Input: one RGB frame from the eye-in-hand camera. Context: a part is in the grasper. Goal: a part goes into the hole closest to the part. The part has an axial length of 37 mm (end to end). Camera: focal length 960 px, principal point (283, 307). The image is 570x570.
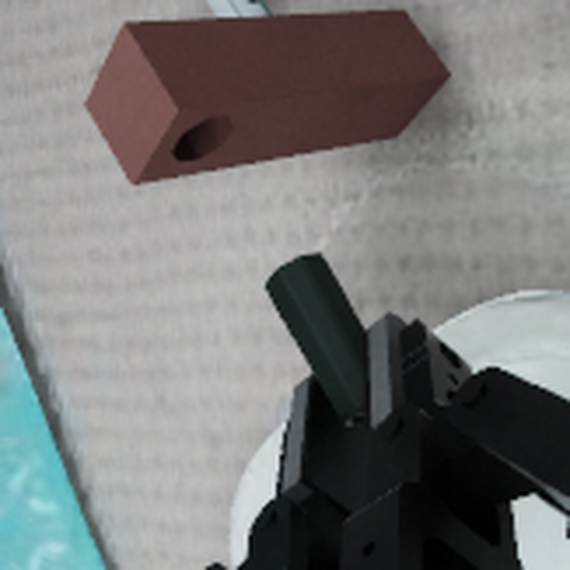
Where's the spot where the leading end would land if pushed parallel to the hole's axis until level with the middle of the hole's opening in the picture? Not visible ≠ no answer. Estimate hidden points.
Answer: (208, 135)
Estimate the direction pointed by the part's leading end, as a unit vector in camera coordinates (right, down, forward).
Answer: [-0.45, -0.81, 0.37]
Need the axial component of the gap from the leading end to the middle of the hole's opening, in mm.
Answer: 40 mm
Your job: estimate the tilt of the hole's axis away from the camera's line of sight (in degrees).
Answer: 64°
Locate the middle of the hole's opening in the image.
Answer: (203, 139)
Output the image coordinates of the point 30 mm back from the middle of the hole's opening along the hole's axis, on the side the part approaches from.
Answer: (266, 240)
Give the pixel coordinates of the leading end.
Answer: (294, 273)
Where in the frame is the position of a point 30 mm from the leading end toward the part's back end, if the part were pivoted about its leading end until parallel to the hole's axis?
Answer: (364, 384)
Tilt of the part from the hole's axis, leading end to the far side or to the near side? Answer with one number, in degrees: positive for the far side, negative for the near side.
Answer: 7
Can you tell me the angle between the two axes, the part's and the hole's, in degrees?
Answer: 7°
